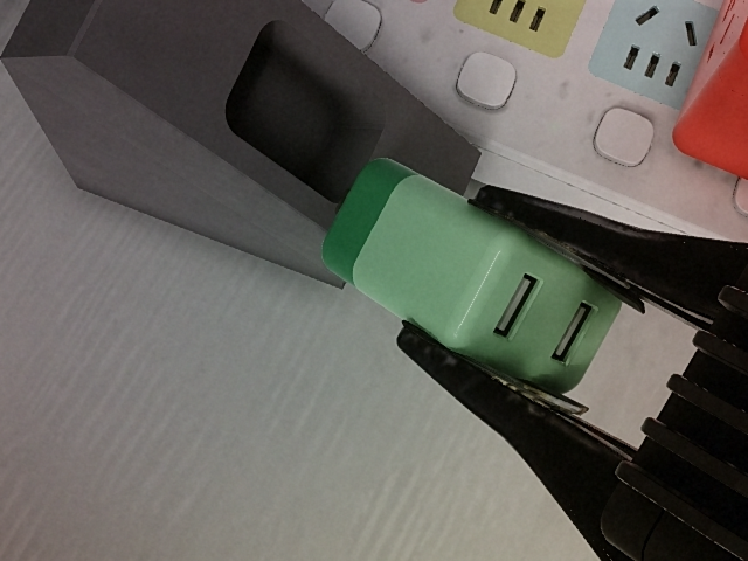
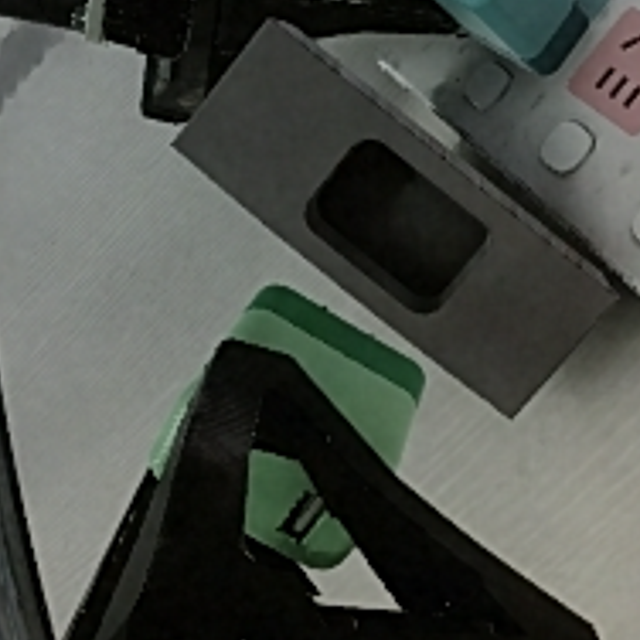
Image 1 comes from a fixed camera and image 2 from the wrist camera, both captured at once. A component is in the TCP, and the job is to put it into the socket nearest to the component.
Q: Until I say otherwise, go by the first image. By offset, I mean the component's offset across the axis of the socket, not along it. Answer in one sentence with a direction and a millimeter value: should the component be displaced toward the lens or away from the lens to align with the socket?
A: It should be displaced 5 mm away from the lens.

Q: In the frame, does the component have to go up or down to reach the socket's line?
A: It has to go up in the frame.

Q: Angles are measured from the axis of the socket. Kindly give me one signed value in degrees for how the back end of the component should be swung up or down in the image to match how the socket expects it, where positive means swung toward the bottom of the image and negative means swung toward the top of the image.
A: -15.3°

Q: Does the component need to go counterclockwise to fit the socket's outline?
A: No

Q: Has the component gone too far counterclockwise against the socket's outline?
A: Yes

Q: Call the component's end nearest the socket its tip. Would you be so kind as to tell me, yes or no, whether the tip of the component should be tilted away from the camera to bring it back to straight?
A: No

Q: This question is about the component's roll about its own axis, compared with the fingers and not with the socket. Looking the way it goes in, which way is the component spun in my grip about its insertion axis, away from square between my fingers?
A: Counterclockwise

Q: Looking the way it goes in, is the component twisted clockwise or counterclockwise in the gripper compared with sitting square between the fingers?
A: It's twisted counterclockwise in the gripper.
